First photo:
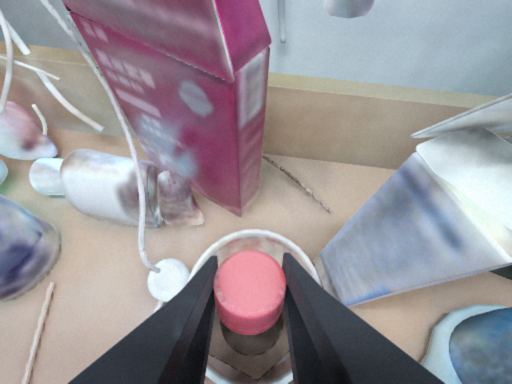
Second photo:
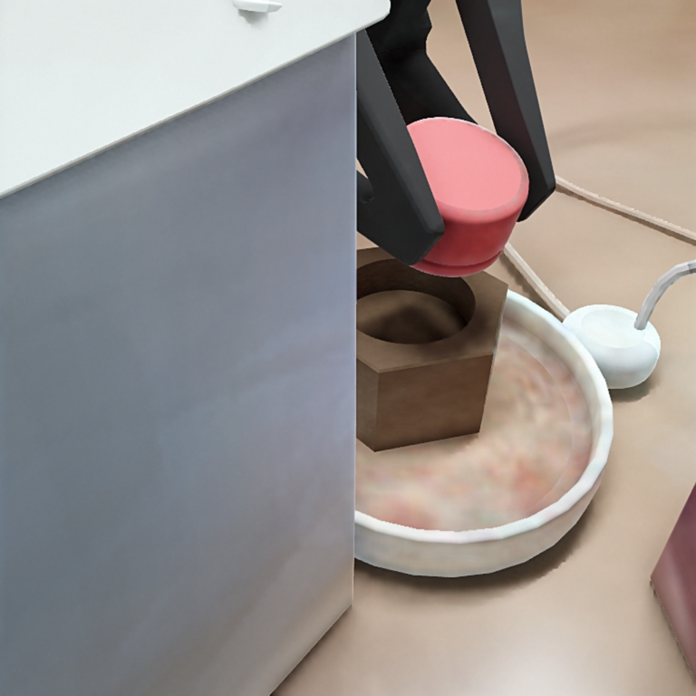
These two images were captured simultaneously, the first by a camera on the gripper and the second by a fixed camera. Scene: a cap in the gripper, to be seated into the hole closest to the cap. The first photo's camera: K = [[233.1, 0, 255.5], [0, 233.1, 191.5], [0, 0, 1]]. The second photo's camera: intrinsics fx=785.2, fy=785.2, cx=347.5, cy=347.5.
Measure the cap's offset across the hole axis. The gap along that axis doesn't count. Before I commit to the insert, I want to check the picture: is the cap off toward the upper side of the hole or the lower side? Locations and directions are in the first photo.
It's off toward the upper side in the picture.
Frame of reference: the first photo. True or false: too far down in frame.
False
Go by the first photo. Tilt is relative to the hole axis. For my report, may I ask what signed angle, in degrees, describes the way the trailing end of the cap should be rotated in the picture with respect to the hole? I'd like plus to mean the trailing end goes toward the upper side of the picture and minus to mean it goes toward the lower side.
-17°
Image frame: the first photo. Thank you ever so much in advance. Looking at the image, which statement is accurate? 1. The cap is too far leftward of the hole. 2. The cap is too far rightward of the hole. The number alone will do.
1
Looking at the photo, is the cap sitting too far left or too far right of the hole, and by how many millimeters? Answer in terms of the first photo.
Too far left, 2 mm
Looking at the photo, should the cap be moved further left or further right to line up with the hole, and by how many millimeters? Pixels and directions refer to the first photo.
Further right, 2 mm
